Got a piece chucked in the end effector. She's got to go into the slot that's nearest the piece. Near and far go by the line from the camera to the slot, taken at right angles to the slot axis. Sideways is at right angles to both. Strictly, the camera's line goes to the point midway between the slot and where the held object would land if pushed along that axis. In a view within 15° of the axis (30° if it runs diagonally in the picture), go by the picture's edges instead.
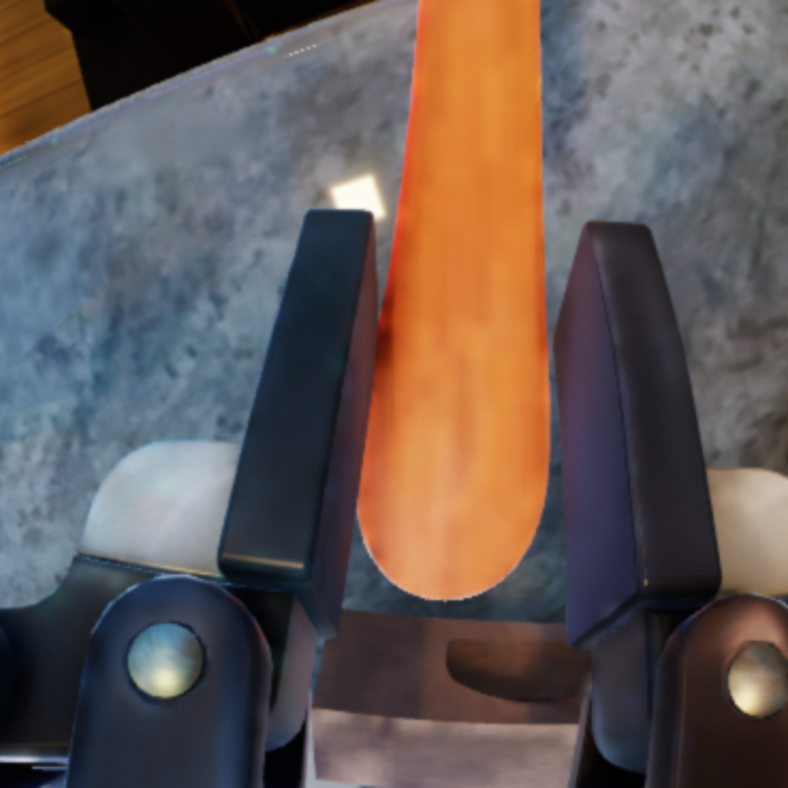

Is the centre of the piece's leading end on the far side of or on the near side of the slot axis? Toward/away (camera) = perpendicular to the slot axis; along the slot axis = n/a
Near side
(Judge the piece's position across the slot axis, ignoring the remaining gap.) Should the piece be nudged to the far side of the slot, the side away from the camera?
Yes
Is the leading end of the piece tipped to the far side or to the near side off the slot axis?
Near side
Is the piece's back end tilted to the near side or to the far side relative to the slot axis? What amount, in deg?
13° to the far side
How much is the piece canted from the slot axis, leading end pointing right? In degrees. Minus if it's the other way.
3
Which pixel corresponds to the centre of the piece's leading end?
[437, 586]
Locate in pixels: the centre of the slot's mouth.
[526, 671]
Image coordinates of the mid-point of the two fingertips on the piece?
[474, 276]
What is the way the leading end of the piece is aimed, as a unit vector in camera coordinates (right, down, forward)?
[-0.04, 0.98, 0.21]
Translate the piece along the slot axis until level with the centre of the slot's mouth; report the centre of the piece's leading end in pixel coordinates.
[415, 694]
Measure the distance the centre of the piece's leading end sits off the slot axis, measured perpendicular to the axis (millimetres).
20.8
